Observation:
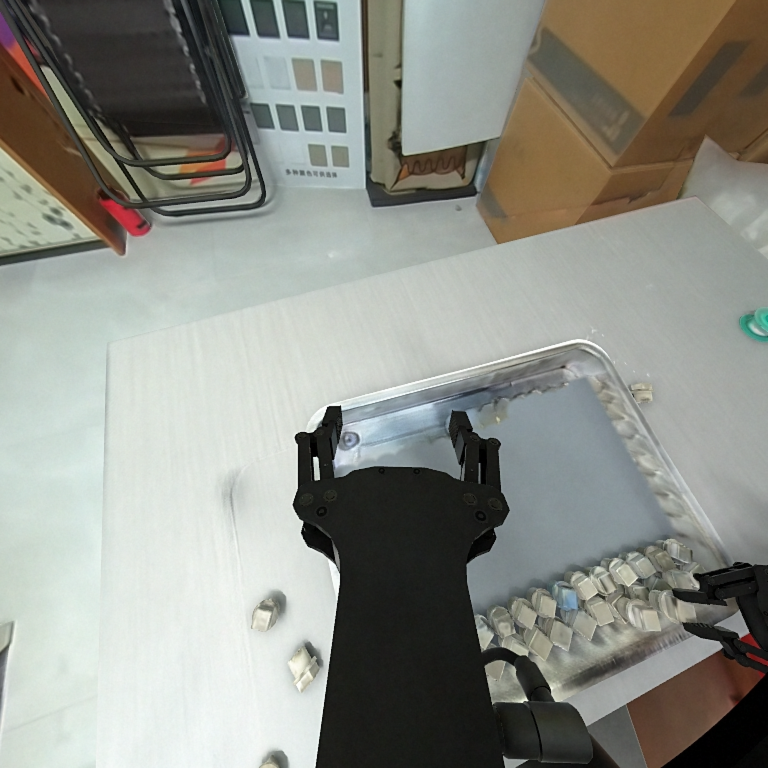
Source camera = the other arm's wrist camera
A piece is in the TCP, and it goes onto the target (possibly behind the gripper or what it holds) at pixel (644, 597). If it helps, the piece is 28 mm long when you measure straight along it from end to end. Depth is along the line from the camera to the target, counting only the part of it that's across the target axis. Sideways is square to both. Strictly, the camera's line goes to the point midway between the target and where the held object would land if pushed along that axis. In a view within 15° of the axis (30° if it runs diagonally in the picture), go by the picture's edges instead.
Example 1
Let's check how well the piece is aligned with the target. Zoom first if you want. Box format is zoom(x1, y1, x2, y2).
zoom(600, 540, 700, 640)
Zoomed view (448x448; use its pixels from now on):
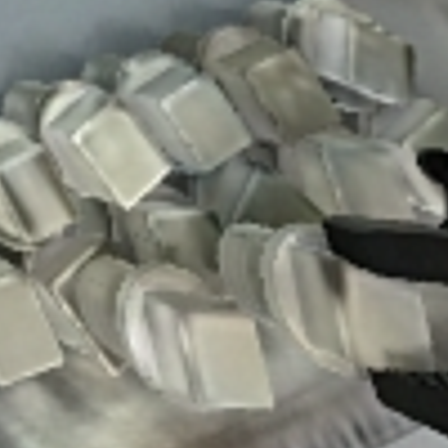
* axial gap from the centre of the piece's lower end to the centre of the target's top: 12.4 mm
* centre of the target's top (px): (200, 256)
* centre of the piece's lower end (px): (256, 271)
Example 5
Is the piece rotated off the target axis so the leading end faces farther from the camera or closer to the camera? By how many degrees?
1° farther
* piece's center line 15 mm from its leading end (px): (321, 295)
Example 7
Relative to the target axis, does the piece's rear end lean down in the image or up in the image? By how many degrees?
1° up
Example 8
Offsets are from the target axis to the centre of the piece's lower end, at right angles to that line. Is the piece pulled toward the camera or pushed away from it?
pushed
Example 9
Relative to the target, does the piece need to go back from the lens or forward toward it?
Forward toward the lens, 1.7 mm.
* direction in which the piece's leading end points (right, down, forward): [-0.03, 0.39, 0.92]
